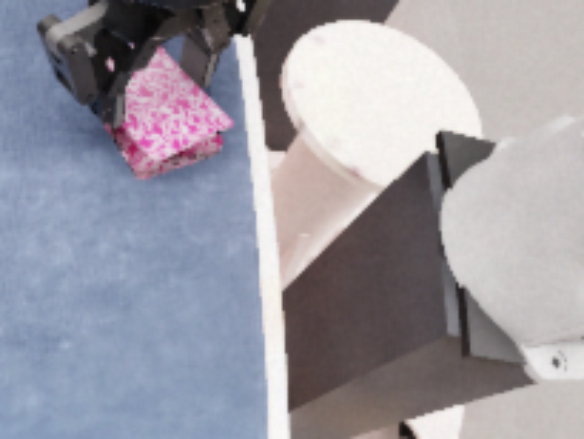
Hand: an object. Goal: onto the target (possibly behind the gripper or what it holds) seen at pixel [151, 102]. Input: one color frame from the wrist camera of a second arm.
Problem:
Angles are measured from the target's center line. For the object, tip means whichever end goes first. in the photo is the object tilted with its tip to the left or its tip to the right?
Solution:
right
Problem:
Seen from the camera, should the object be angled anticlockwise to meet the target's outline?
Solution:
No
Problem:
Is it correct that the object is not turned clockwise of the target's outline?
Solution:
Yes
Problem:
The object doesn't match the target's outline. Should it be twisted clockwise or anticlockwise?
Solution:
clockwise
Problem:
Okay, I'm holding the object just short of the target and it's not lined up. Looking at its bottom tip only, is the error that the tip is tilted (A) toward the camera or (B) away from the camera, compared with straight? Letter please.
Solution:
A
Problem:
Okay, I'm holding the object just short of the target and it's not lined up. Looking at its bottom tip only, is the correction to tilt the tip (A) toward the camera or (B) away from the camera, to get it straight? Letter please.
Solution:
B
